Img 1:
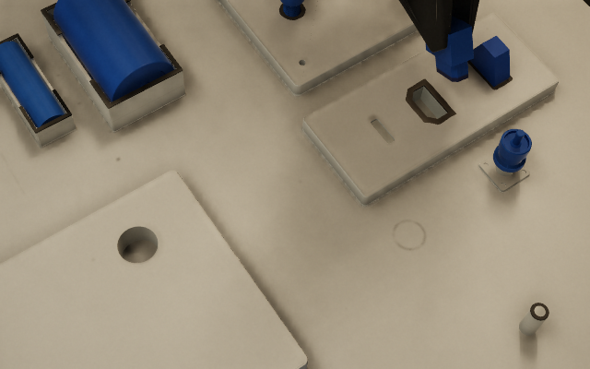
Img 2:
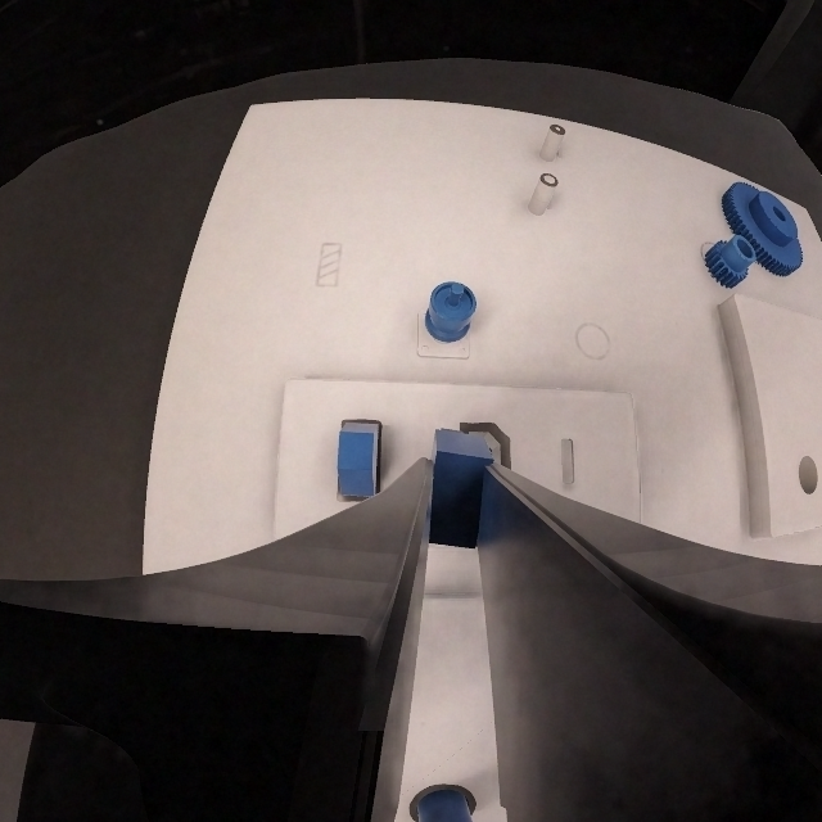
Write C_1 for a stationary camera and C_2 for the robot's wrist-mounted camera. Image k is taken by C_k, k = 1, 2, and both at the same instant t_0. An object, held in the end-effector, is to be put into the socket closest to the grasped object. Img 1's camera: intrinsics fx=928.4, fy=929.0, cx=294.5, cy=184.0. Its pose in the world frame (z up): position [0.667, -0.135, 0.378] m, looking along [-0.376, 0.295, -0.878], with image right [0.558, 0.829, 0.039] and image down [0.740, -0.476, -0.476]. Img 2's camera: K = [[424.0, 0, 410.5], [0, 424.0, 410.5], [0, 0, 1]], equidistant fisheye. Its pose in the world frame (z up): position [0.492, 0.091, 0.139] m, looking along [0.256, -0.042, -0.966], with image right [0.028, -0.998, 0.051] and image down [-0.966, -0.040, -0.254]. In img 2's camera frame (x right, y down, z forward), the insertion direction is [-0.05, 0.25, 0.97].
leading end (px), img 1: [451, 73]
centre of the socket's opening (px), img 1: [428, 103]
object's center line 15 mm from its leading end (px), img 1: [449, 45]
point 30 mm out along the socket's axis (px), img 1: [439, 65]
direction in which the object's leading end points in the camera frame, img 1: [0.17, 0.80, 0.58]
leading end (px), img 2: [450, 460]
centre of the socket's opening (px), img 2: [485, 461]
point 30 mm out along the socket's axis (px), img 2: [513, 443]
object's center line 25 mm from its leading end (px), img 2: [456, 499]
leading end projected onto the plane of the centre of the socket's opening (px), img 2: [444, 466]
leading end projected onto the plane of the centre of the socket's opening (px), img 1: [446, 89]

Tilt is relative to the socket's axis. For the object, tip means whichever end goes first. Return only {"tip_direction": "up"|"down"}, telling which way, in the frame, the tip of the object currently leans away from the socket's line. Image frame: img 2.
{"tip_direction": "up"}

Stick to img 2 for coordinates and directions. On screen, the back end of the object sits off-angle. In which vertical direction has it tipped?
Down

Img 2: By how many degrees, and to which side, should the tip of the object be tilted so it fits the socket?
4.9° to the left

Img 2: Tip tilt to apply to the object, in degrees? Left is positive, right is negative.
+4.9°

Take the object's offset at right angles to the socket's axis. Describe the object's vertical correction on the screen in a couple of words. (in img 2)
Move it up

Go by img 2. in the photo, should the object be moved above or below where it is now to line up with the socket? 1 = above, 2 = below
1
